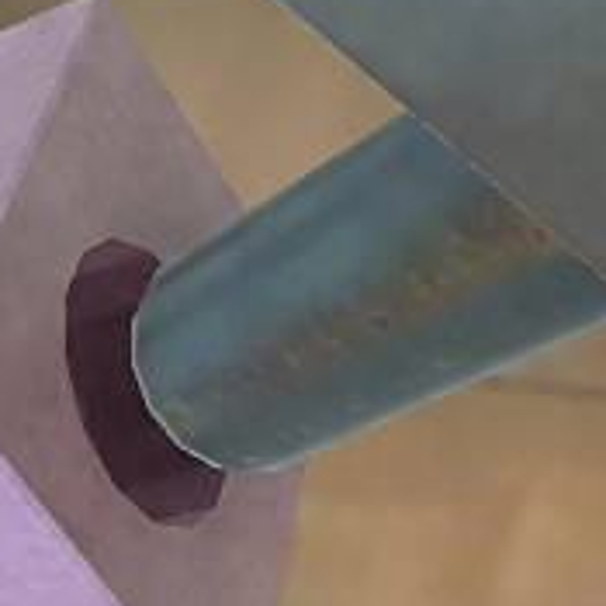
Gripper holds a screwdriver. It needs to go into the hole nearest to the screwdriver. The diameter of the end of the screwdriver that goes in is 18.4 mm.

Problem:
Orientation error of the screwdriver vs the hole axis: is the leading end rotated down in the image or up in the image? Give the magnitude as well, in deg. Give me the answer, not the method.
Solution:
Down, 9°
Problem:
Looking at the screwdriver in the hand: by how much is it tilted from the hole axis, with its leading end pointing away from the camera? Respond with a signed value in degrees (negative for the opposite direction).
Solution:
+15
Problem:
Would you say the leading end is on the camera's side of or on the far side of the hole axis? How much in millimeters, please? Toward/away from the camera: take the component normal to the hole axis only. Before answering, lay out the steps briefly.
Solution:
Leading end at (201, 376), hole at (151, 382)
Gap along the axis ≈ 1.9 mm
Pushed straight in, it lands at (180, 382)
Its miss has a component of 27.0 px away from the camera
Scale that way ≈ 6.3 px/mm
Offset = 27.0 / 6.3 = 4.3 mm
Answer: Far side, 4.3 mm
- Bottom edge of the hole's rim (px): (195, 527)
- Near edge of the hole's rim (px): (75, 404)
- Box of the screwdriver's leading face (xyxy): [120, 281, 277, 474]
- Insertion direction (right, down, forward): [-0.82, 0.25, 0.51]
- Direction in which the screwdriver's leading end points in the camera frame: [-0.62, 0.35, 0.70]
